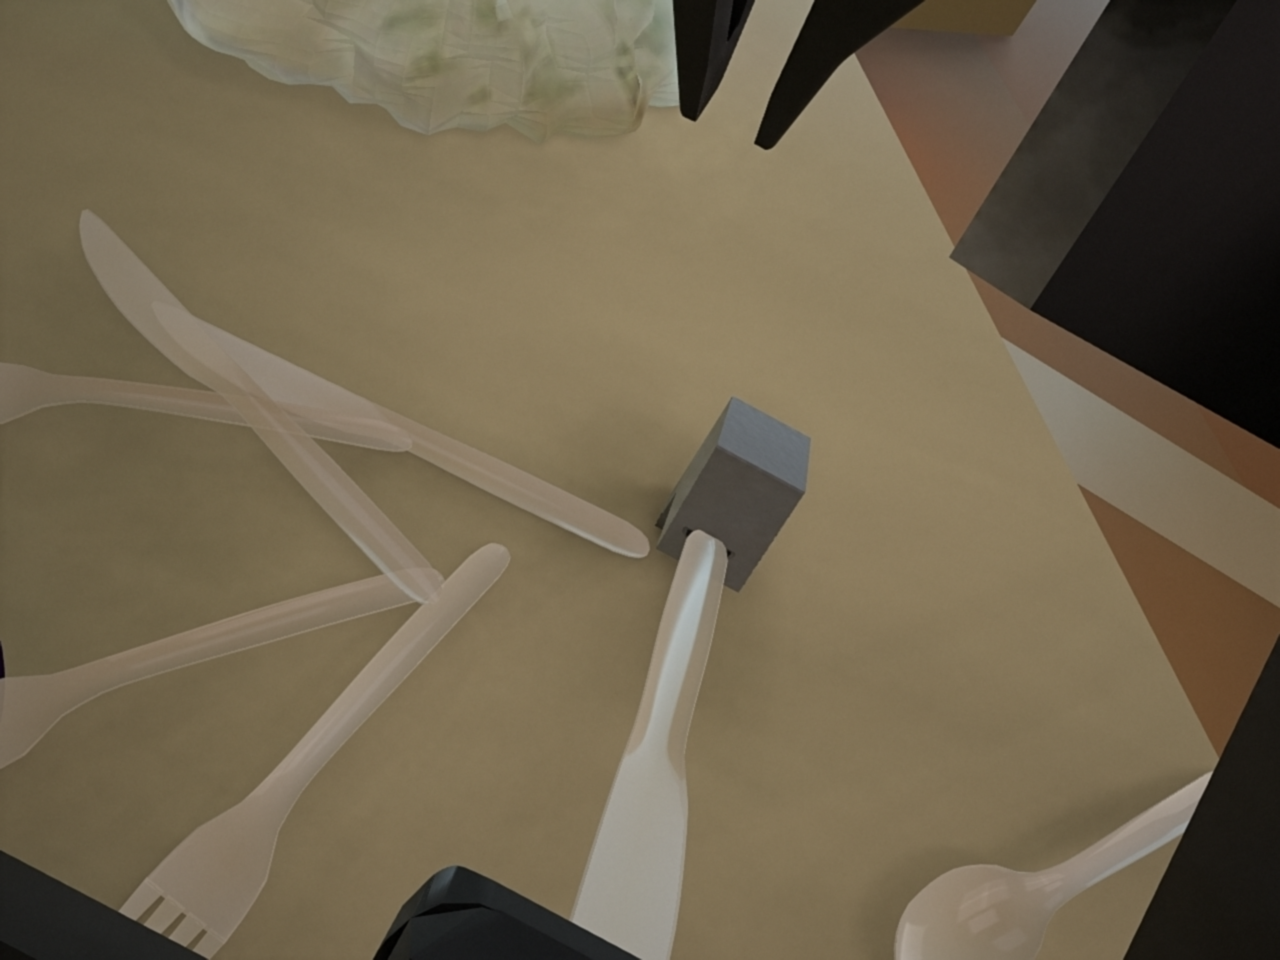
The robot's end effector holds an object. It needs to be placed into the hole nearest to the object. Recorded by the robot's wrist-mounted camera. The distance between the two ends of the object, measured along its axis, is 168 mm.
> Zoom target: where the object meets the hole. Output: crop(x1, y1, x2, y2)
crop(660, 480, 820, 640)
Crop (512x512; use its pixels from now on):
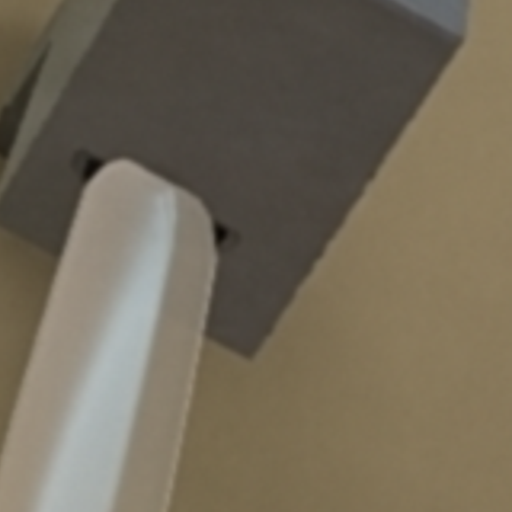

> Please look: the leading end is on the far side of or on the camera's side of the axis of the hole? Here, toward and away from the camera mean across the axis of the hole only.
camera's side

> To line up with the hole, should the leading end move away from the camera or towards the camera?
away

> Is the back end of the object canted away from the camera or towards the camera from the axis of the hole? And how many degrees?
2.3 degrees towards

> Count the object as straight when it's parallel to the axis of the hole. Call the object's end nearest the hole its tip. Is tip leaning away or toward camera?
away

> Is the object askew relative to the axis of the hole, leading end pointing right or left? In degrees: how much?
0.9 degrees left

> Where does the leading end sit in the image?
x=157, y=178

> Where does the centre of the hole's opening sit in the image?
x=148, y=211

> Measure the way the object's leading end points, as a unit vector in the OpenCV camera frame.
[0.17, -0.39, 0.91]

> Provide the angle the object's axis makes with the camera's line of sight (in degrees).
26.7

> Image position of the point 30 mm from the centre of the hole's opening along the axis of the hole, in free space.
x=95, y=406

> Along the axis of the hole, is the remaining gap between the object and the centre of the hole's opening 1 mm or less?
yes

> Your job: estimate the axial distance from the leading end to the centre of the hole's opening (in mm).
0.6

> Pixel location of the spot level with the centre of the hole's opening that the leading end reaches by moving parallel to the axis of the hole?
x=158, y=175
